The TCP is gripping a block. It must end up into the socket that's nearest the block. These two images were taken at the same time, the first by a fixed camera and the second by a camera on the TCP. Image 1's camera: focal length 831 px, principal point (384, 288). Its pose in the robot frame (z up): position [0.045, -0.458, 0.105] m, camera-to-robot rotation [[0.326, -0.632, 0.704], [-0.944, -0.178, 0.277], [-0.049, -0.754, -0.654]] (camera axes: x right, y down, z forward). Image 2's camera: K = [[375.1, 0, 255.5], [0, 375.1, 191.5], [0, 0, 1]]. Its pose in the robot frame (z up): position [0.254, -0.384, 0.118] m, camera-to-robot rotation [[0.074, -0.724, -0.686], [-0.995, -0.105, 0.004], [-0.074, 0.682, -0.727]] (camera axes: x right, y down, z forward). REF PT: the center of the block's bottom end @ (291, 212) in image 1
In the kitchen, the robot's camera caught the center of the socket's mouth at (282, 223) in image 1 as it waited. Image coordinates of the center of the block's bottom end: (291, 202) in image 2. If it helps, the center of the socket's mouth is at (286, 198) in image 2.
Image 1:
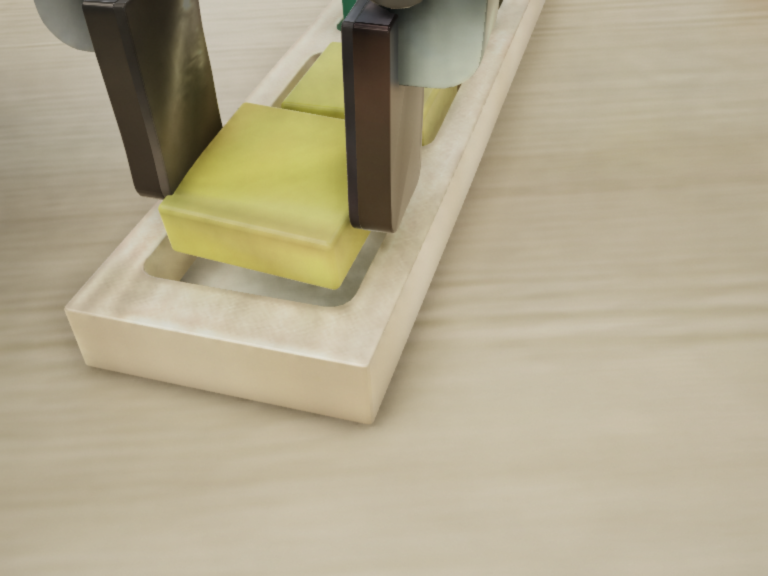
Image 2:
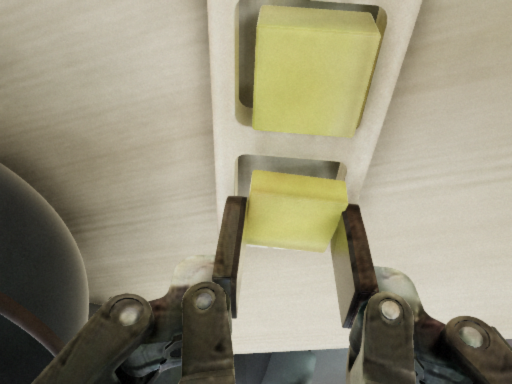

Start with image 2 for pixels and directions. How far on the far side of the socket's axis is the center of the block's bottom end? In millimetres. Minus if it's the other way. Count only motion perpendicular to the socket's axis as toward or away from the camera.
-0.5

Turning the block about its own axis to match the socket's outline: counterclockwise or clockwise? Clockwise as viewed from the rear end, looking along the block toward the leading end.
counterclockwise

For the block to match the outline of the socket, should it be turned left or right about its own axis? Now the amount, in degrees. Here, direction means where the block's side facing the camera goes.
left, 4 deg

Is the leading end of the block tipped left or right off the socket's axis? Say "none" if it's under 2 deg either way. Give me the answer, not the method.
none

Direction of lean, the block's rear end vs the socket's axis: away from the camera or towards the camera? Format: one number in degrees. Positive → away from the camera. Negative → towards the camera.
7

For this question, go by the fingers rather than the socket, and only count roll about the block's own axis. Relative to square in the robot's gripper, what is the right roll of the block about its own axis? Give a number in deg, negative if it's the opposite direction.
6

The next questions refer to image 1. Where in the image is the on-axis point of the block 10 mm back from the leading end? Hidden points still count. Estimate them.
(283, 169)

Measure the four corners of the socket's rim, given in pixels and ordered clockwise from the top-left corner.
(230, 155), (413, 179), (348, 310), (134, 272)

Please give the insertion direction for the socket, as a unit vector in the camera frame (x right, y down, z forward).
[0.05, 0.75, 0.65]

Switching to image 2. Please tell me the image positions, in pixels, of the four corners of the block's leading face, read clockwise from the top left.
(252, 167), (346, 179), (323, 231), (244, 221)

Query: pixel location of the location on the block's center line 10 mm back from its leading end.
(291, 224)

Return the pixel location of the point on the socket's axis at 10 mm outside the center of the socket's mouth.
(285, 218)

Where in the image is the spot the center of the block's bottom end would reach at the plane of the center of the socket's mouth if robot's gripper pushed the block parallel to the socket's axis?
(291, 198)

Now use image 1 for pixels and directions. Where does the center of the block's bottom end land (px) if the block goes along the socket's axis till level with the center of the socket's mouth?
(293, 222)

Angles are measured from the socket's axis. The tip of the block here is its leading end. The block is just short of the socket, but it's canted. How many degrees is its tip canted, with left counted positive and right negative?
-2°
